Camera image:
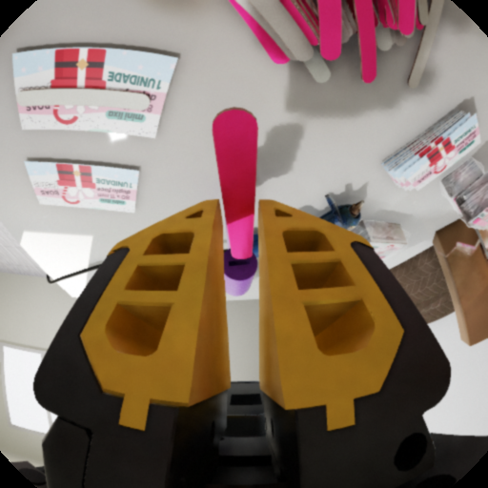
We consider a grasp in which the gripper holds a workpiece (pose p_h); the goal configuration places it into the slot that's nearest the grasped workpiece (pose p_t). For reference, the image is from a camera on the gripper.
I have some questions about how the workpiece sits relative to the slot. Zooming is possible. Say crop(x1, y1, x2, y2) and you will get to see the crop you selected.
crop(180, 200, 280, 300)
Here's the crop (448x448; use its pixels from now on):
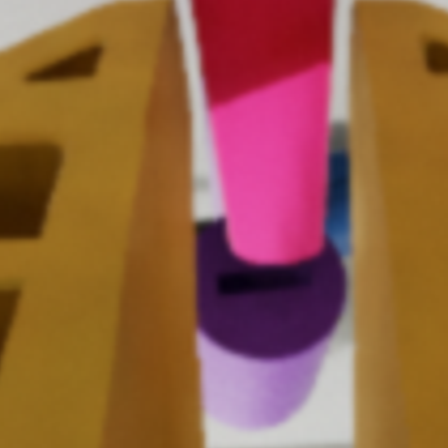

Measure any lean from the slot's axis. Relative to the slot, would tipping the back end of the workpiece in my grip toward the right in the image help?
Yes

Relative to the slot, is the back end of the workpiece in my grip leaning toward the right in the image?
No

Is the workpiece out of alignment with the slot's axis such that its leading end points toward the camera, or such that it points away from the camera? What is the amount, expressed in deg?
away, 2°

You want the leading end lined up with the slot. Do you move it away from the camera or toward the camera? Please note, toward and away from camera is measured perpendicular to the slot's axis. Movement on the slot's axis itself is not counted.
away

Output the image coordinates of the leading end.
(277, 259)

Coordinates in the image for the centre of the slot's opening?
(264, 280)

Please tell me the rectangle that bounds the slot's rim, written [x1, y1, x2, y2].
[216, 265, 312, 295]

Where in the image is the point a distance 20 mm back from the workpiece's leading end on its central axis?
(273, 181)

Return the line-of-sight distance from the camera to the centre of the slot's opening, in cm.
12.3 cm

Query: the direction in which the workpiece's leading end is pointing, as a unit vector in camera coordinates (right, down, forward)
[0.01, 0.43, 0.90]

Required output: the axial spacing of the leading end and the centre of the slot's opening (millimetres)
10.9 mm

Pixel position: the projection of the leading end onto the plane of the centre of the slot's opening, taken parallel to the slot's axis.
(271, 293)
